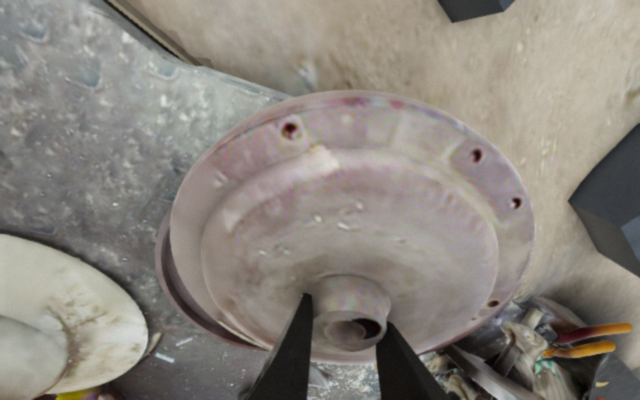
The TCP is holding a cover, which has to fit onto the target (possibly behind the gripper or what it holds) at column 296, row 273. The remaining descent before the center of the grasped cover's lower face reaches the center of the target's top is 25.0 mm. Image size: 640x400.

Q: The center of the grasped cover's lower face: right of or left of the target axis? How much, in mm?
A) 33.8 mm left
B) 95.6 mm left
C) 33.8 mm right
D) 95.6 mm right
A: C

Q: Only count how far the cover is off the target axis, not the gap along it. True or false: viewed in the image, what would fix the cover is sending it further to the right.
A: False

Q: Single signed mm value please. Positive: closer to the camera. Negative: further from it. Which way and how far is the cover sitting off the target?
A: 31.0

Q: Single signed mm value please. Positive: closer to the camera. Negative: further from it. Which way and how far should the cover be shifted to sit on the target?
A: -31.0

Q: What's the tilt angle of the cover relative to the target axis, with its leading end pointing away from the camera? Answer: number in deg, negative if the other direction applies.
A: -3

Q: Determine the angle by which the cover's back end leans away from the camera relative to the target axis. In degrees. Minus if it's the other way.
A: 3

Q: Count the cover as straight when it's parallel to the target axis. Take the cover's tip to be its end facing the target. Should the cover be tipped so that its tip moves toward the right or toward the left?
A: Its tip should move toward the left.
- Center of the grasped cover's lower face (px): (342, 257)
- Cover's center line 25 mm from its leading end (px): (343, 289)
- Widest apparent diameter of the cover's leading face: 332 px
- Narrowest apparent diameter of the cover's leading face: 251 px
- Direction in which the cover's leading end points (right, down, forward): [0.05, -0.54, 0.84]
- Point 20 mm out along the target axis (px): (298, 293)
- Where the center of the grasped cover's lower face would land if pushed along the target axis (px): (336, 234)
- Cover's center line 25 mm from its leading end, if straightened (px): (351, 287)
